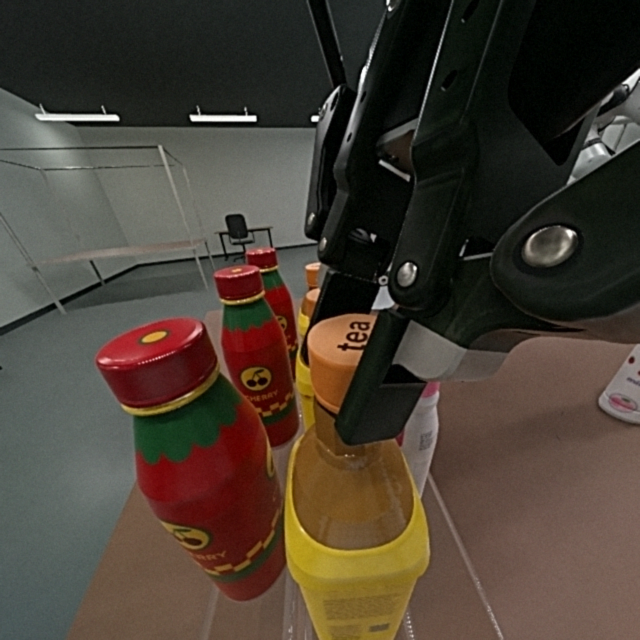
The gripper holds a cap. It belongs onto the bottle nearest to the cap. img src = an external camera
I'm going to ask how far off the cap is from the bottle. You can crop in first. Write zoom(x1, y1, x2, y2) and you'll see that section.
zoom(250, 320, 410, 480)
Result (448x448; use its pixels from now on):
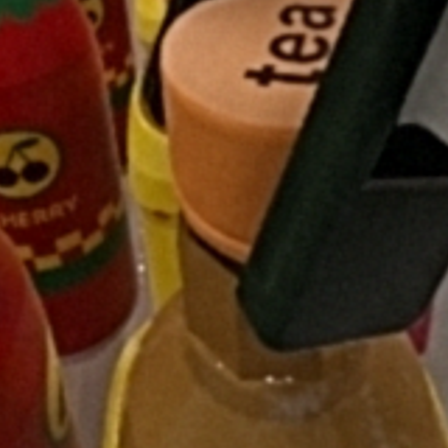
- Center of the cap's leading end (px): (291,175)
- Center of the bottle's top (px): (271,208)
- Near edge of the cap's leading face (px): (295,279)
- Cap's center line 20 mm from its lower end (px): (290,46)
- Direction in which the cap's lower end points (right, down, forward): [0.08, 0.88, 0.47]
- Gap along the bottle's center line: 3 mm
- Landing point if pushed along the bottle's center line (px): (291,189)
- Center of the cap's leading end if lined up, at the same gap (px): (271,194)
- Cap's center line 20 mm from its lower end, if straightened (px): (291,45)
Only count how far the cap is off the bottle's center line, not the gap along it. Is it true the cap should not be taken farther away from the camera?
Yes
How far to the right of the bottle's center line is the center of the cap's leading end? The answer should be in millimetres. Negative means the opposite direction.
3
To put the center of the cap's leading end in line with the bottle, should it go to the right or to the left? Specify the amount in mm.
Left, 3 mm
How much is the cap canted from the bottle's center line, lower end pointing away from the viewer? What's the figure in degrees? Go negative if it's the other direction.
1.0
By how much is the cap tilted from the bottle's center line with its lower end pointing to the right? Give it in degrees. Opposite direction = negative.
0.2
